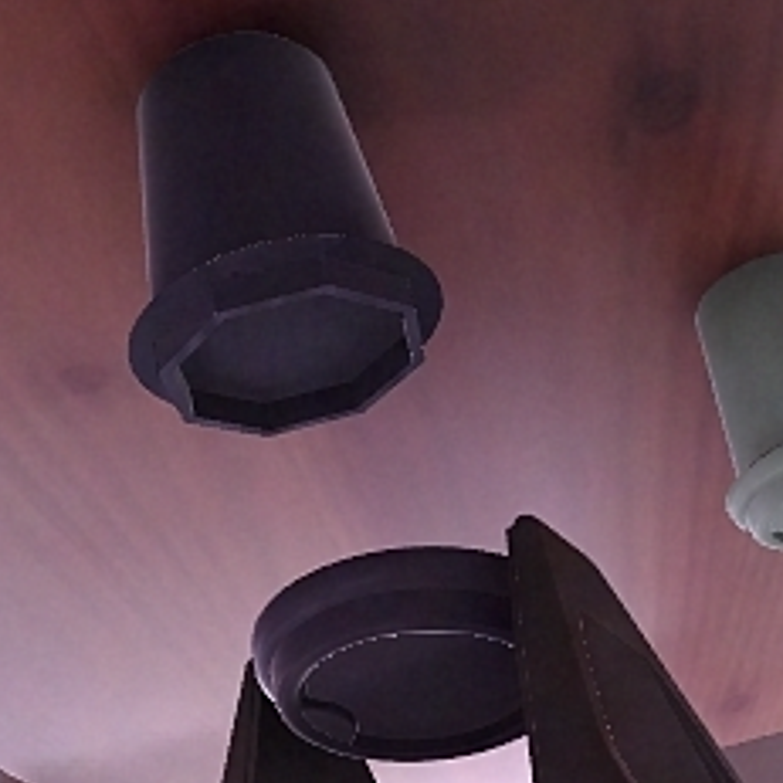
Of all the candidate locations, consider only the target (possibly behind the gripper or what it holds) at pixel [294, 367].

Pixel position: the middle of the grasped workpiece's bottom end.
[417, 639]

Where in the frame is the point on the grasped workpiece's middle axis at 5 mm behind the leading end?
[420, 679]

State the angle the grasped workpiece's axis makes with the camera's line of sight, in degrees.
59°

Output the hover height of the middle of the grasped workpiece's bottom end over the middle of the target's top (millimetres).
29.5 mm

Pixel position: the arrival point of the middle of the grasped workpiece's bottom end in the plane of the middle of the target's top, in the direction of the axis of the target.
[360, 407]

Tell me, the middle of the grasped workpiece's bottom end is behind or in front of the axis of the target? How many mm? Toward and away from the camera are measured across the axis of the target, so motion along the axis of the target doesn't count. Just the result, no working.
Behind, 12.4 mm

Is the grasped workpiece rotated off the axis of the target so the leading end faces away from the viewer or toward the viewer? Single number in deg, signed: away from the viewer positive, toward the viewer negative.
12

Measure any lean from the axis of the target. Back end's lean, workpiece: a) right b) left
b

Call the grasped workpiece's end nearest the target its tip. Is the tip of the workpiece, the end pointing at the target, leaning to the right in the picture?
Yes
